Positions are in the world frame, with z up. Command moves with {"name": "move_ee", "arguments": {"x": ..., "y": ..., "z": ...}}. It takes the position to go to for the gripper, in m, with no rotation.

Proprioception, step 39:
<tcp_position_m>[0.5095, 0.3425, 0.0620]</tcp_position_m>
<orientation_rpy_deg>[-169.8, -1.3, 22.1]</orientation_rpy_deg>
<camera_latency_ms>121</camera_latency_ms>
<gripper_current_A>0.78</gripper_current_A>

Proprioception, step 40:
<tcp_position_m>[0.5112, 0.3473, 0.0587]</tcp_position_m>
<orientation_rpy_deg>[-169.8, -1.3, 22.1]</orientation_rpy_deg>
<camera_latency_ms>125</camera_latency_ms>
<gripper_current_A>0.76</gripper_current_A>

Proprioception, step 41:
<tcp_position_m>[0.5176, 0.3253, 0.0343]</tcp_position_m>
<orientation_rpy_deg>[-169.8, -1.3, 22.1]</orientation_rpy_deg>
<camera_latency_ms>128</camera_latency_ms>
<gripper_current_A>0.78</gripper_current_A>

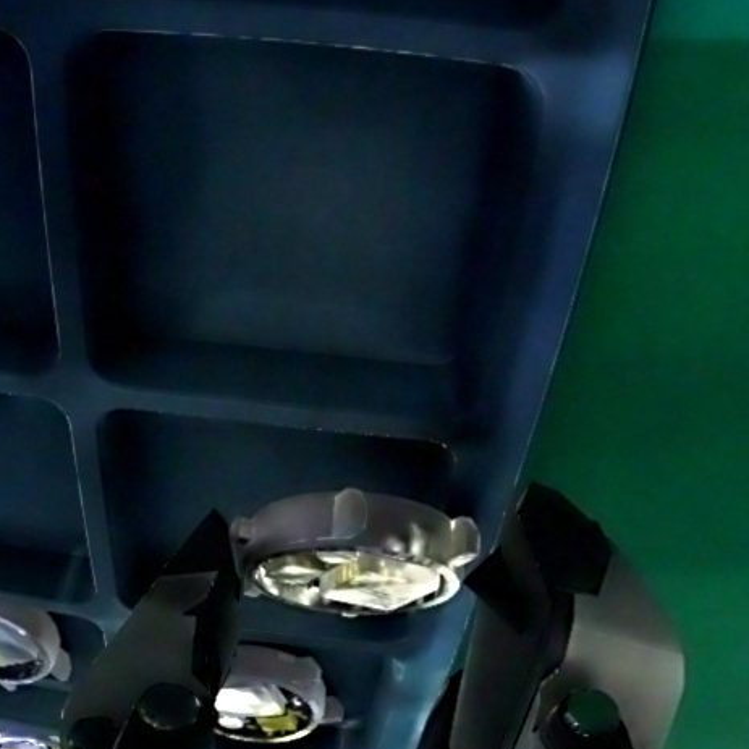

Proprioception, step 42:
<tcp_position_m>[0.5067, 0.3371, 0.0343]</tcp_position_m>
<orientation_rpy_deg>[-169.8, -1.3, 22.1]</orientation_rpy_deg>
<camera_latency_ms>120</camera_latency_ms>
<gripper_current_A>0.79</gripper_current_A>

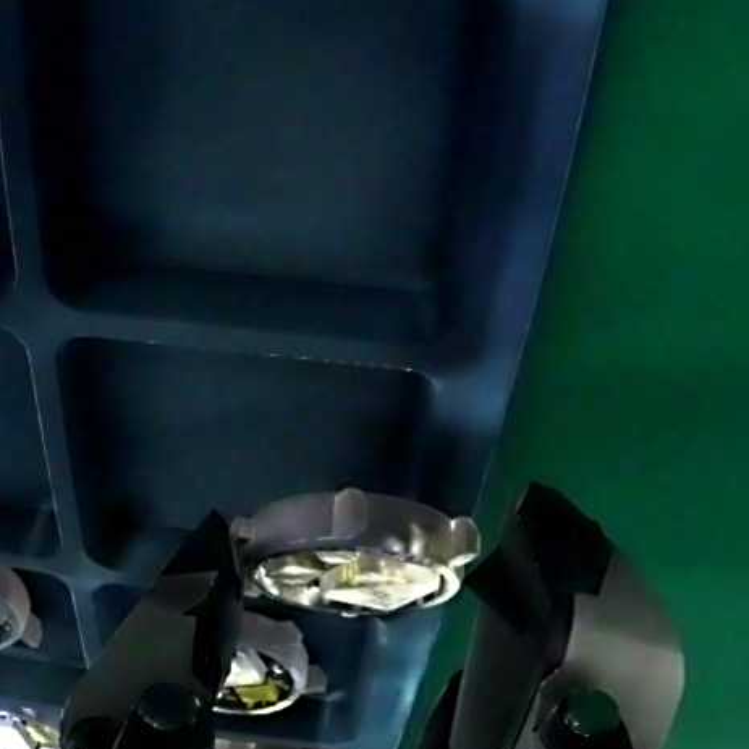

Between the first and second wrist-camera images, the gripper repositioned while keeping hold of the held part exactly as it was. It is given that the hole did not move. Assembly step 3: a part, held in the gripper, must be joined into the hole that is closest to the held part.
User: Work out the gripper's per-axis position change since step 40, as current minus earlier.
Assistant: [-0.0045, -0.0102, -0.0244]
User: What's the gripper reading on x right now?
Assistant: 0.5067
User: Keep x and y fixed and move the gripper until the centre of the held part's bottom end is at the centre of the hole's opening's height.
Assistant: {"name": "move_ee", "arguments": {"x": 0.5067, "y": 0.3371, "z": 0.0245}}
